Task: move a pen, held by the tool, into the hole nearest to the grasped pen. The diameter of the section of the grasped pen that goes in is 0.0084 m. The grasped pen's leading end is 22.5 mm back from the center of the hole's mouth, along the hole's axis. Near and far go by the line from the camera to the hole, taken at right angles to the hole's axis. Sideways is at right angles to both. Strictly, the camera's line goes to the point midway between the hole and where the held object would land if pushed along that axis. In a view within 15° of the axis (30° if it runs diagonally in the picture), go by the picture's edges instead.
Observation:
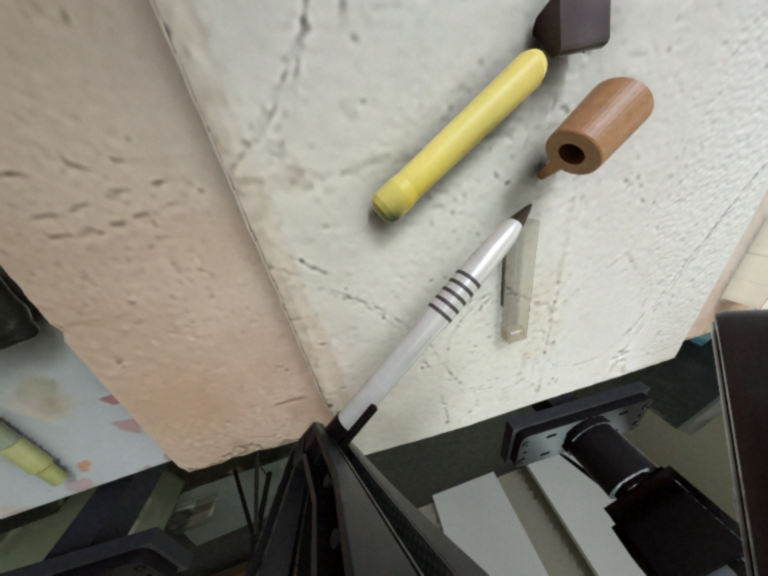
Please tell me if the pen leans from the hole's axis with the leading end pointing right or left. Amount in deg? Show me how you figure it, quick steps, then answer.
Leading end at [531, 204]
50 mm back along its center line: [444, 306]
If it were straight, that would be at [438, 301]
The difference has a component of 7.7 px right
At about 2.6 px/mm, that's 7.7 / 2.6 = 3.0 mm
Its back end leans asin(3.0 / 50) = 3° that way, so its leading end points left
Answer: Left, 3°

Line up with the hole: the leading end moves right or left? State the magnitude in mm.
Left, 2.0 mm

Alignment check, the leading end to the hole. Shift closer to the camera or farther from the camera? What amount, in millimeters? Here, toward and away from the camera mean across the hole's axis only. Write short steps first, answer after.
Leading end at [531, 204], hole at [571, 154]
Gap along the axis ≈ 22.5 mm
Pushed straight in, it lands at [580, 152]
Its miss has a component of 6.8 px closer to the camera
Scale that way ≈ 2.1 px/mm
Offset = 6.8 / 2.1 = 3.2 mm
Answer: Farther, 3.2 mm

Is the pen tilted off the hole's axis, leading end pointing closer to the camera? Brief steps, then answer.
If it were straight, the pen would be seen about 67° from end-on
It's seen about 56° from end-on
Its back end leans 67 - 56 = 11° closer to the camera, so its leading end points farther from the camera
Answer: No

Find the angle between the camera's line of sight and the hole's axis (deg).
58°

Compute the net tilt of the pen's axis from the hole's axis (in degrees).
11°
